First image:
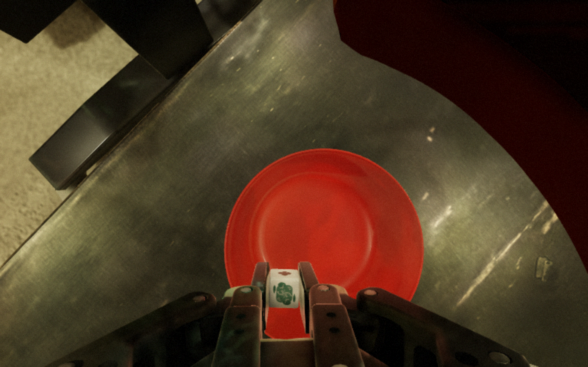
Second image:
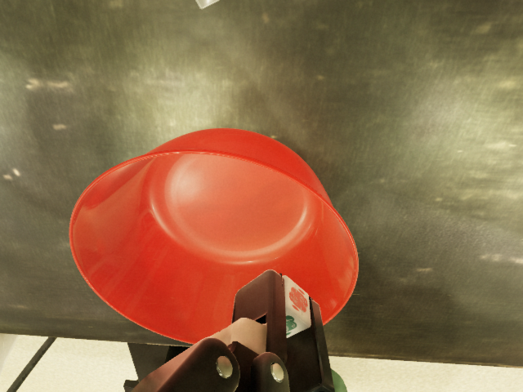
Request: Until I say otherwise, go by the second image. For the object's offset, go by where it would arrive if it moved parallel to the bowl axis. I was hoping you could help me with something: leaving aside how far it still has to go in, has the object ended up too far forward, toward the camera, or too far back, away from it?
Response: back
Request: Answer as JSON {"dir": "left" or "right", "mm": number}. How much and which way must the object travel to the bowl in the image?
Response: {"dir": "left", "mm": 30.1}
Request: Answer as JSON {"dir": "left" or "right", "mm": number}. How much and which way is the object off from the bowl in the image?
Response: {"dir": "right", "mm": 30.1}
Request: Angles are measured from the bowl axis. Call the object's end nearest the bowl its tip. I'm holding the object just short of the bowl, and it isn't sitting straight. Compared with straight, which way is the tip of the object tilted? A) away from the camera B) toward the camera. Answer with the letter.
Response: A
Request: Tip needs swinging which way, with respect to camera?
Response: Toward the camera.
